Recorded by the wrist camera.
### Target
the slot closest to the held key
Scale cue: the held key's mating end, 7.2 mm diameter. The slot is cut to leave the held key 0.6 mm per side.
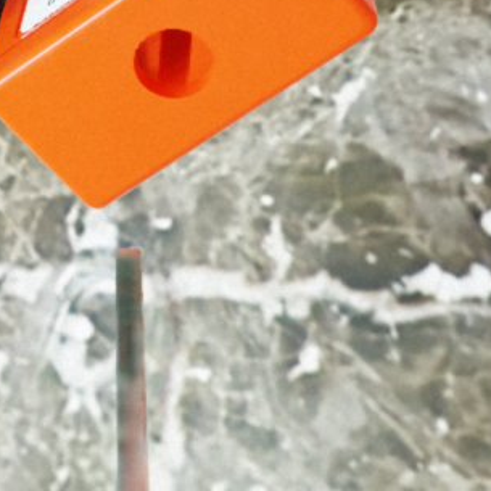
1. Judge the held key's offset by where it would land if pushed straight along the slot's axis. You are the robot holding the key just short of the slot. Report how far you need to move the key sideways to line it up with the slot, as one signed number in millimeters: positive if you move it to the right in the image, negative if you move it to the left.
+2.8 mm
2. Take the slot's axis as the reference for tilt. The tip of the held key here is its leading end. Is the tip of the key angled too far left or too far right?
Too far left
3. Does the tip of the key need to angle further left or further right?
Further right
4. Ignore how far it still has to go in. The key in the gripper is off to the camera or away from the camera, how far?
Away from the camera, 2.5 mm.
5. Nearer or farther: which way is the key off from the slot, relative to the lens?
Farther
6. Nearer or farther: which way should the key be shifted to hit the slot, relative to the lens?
Nearer
